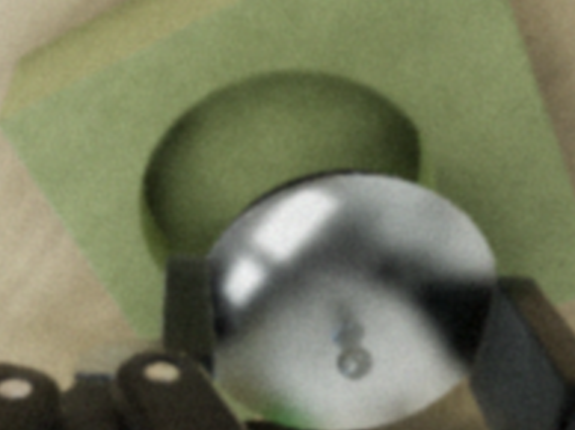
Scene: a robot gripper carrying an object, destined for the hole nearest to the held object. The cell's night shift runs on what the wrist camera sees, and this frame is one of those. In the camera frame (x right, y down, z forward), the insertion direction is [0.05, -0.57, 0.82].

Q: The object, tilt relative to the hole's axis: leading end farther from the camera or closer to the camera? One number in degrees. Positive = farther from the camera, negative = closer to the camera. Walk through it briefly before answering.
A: If it were straight, the object would be seen about 35° from end-on
It's seen about 33° from end-on
Its rear end leans 35 - 33 = 2° closer to the camera, so its leading end points farther from the camera
=> 2
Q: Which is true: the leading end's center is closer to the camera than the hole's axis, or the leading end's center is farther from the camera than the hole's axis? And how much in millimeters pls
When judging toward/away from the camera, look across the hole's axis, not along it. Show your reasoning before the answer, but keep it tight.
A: Leading end at x=336, y=289, hole at x=285, y=209
Gap along the axis ≈ 20.4 mm
Pushed straight in, it lands at x=323, y=229
Its miss has a component of 27.9 px farther from the camera
Scale that way ≈ 4.56 px/mm
Offset = 27.9 / 4.56 = 6.1 mm
=> farther, 6.1 mm
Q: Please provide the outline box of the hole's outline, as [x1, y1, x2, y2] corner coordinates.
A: [139, 69, 435, 327]
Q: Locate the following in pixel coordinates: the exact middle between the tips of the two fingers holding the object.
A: x=337, y=308
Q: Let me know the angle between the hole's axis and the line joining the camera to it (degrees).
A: 30°
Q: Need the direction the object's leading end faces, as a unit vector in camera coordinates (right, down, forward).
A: [0.05, -0.53, 0.85]
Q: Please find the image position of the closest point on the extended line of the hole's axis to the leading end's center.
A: x=294, y=267
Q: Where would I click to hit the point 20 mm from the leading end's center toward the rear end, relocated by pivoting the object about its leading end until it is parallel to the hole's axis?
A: x=352, y=360
